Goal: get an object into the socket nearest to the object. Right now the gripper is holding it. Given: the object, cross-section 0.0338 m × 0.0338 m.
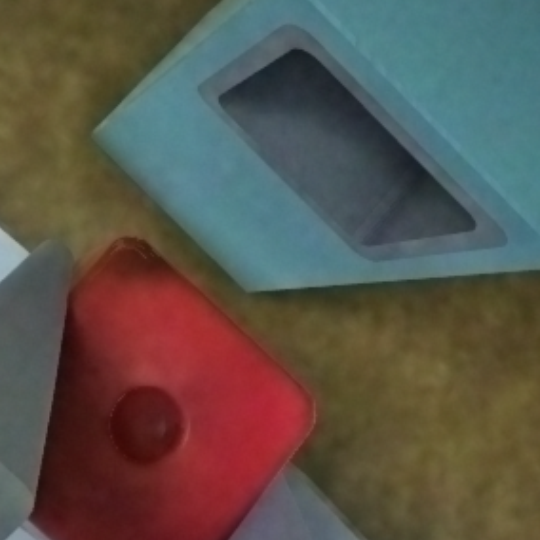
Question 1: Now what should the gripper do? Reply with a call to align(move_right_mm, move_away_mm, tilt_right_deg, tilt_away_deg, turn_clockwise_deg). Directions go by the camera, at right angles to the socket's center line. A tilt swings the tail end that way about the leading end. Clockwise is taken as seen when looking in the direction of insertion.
align(0.0, 0.0, -1, 0, 2)

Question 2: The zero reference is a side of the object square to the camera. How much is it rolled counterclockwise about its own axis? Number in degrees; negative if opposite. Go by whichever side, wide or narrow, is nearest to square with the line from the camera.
-12

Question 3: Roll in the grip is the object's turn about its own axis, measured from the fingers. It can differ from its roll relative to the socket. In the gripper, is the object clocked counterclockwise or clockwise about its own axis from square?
counterclockwise
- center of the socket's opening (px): [334, 157]
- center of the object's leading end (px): [196, 319]
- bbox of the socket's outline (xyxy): [213, 43, 485, 247]
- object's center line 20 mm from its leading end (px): [101, 433]
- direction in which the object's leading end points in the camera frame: [0.65, -0.71, 0.28]
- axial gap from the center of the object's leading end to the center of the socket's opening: 32.0 mm
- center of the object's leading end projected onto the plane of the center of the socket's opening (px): [335, 157]
